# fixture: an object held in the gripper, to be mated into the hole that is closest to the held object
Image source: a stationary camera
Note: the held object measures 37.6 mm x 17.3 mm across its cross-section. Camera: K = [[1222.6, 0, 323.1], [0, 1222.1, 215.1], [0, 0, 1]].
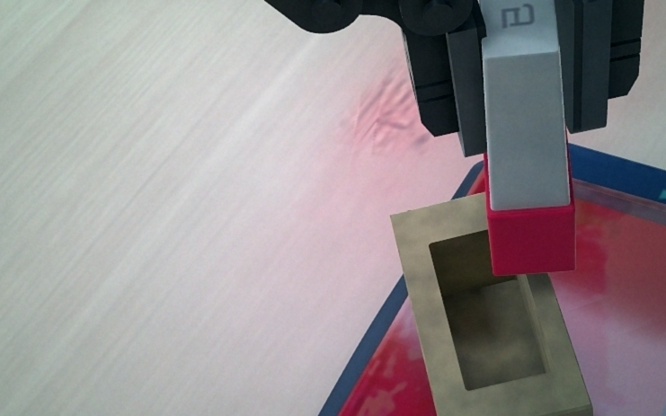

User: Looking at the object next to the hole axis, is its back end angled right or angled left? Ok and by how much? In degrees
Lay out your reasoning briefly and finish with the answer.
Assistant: Lower end at (529, 203)
50 mm back along its center line: (518, 42)
If it were straight, that would be at (512, 43)
The difference has a component of 6.8 px right
At about 5.41 px/mm, that's 6.8 / 5.41 = 1.3 mm
Its back end leans asin(1.3 / 50) = 1° that way, so its lower end points left
So: Right, 1°
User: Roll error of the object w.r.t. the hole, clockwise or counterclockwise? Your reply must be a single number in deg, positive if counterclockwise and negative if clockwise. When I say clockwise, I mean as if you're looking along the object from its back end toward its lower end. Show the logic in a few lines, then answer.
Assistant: Across its lower end, its midline runs from (489, 206) to (569, 201)
Matched to the hole, that would run from (490, 212) to (567, 195)
So it's rolled about 11° clockwise
So: -11
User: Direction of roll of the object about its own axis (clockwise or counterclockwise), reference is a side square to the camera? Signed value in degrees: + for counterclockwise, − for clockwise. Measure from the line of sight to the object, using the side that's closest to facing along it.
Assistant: 1
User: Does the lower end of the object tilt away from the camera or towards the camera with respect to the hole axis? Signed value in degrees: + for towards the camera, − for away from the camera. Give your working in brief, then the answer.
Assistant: If it were straight, the object would be seen about 37° from end-on
It's seen about 37° from end-on
Its back end leans 37 - 37 = 0°
So: 0
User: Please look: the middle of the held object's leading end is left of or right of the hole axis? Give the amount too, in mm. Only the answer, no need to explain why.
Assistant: Right, 11.5 mm
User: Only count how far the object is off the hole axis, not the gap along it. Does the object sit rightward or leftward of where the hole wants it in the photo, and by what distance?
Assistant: Rightward, 11.5 mm
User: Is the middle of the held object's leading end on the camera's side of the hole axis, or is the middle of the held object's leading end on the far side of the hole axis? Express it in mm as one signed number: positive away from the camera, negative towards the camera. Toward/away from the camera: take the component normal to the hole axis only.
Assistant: 18.2
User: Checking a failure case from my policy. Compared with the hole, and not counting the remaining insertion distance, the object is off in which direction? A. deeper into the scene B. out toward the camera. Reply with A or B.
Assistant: A
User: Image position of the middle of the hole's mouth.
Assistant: (488, 304)
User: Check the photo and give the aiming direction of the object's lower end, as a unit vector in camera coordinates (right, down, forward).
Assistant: [0.17, 0.60, 0.78]
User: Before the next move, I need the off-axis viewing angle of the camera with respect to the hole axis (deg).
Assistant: 33°
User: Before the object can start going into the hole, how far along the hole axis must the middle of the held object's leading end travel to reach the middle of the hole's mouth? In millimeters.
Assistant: 10.0 mm
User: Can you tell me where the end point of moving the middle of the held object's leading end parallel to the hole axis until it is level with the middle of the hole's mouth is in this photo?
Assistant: (531, 230)
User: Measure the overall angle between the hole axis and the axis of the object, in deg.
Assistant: 1°
